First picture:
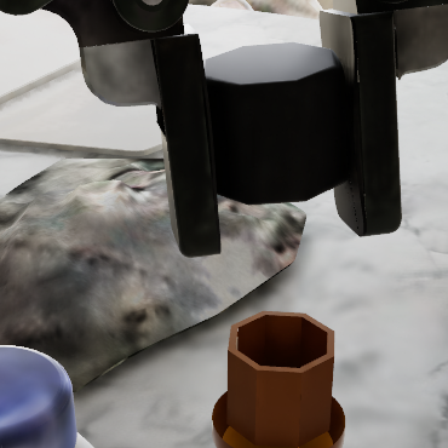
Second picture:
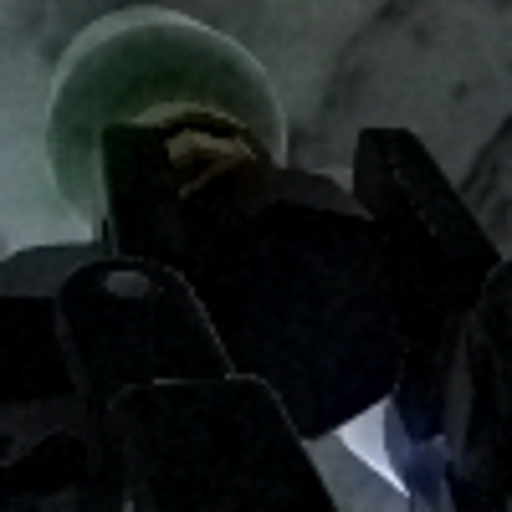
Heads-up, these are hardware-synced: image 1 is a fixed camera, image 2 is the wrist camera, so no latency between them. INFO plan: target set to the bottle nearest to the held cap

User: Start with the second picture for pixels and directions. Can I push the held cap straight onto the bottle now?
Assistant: Not yet. Swing the held cap's rear end 4° left and 5° up in the image, pivoting on its leading end. Shift the held cap 2.5 mm left and 1.5 mm down in the image. Then slide it straight on.
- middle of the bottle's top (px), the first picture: (281, 340)
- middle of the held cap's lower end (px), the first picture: (276, 178)
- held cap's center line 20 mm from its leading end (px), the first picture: (268, 70)
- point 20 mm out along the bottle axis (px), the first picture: (285, 251)
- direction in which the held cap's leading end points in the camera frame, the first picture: [0.10, 0.89, 0.44]
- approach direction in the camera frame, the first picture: [0.01, 0.86, 0.51]
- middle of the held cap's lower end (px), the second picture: (257, 268)
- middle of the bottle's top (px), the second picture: (207, 223)
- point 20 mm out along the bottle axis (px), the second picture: (221, 252)
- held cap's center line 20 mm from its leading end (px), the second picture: (296, 327)
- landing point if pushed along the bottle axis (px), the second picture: (225, 213)
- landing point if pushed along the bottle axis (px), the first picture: (270, 345)

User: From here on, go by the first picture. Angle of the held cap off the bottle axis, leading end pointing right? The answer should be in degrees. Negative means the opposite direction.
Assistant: 5
